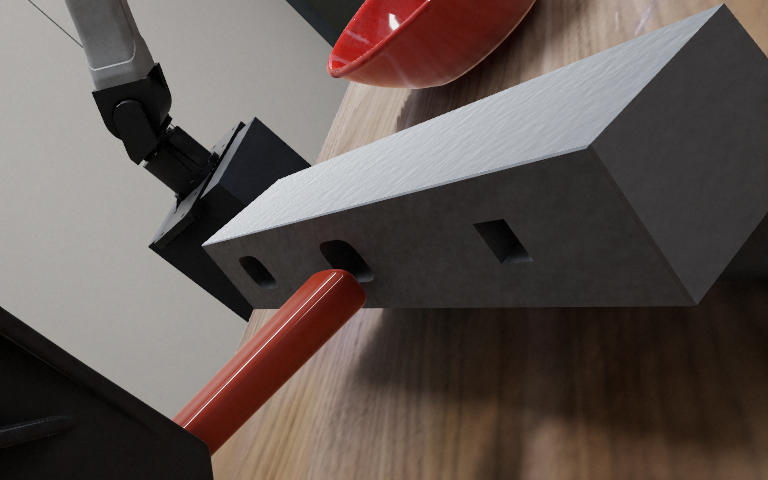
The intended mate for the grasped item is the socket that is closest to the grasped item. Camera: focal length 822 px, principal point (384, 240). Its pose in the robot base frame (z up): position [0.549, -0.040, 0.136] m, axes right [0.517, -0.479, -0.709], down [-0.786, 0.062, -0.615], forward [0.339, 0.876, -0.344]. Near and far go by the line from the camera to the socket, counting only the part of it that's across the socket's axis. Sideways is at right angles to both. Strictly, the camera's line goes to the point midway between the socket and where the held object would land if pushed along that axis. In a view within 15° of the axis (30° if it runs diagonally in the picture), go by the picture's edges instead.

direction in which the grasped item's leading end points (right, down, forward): [0.61, -0.63, 0.47]
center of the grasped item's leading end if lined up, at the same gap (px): (336, 270)
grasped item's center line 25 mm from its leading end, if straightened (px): (280, 344)
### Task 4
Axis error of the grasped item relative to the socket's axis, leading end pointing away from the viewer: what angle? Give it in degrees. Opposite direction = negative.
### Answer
4
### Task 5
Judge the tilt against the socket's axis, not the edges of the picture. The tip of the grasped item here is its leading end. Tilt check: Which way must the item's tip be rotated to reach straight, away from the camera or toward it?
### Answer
The tip must be rotated 4° toward the camera.
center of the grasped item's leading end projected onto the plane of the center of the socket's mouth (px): (355, 273)
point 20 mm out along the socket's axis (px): (294, 310)
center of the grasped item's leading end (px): (345, 282)
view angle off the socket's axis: 69 degrees
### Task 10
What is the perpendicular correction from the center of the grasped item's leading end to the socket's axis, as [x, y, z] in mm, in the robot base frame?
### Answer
[0.9, 0.3, 4.0]
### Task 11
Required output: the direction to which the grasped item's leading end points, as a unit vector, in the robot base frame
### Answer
[0.97, 0.08, -0.21]
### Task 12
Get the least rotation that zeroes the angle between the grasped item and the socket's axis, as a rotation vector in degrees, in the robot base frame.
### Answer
[-1, 0, -5]
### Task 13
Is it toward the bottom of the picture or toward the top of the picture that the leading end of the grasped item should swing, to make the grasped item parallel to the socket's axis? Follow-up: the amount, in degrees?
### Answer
2 degrees down
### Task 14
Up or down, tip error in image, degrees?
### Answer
Up 2°
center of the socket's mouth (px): (345, 261)
